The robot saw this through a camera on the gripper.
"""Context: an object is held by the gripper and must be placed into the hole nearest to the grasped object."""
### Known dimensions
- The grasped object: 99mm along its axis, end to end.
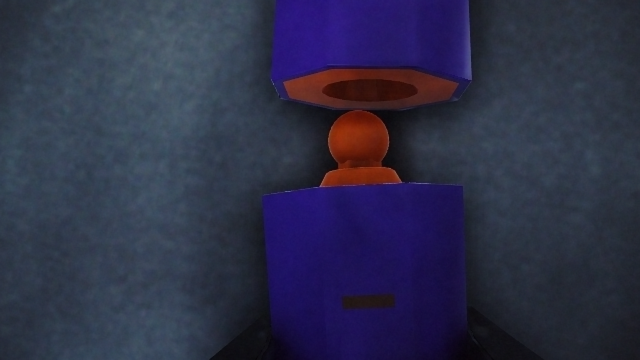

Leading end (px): (357, 110)
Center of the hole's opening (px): (369, 90)
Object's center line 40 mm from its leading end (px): (368, 335)
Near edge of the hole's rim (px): (370, 79)
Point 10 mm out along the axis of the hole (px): (369, 145)
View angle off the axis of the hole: 77°
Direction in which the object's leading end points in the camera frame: [-0.05, -0.99, 0.10]
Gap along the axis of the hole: 3.4 mm
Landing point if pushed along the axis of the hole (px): (357, 92)
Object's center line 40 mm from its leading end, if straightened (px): (353, 335)
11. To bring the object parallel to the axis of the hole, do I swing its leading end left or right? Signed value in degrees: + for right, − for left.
+4
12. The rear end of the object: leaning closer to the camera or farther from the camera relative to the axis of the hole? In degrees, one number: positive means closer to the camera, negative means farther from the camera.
0
